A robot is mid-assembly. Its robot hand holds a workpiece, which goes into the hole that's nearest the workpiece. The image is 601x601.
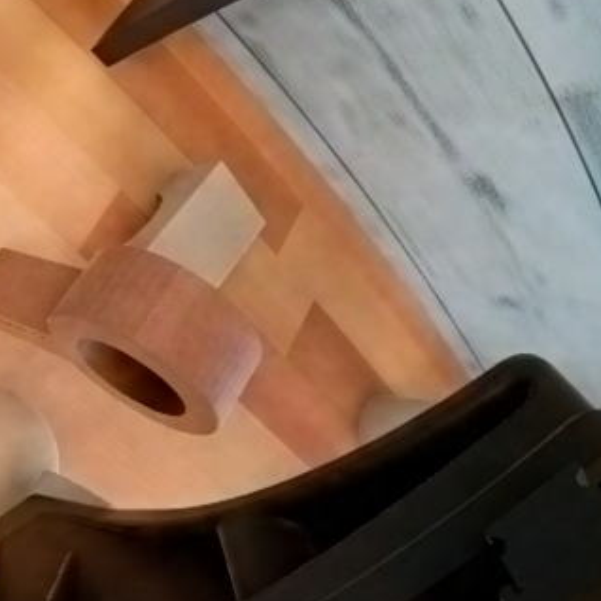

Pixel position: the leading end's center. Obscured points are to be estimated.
(95, 504)
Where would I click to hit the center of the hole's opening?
(130, 378)
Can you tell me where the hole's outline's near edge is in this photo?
(139, 361)
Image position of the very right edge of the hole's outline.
(184, 414)
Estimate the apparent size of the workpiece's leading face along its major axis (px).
124 px
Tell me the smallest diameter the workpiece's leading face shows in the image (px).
16 px
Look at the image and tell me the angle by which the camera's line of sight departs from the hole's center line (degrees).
74°
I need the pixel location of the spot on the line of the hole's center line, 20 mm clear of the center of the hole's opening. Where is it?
(86, 443)
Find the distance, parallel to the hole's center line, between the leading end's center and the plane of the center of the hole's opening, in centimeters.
3.2 cm
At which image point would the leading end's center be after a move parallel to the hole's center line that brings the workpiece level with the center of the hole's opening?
(168, 393)
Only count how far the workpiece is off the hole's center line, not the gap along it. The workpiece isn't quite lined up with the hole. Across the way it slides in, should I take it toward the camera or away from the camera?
away
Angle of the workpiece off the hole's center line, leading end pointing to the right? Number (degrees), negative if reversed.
0
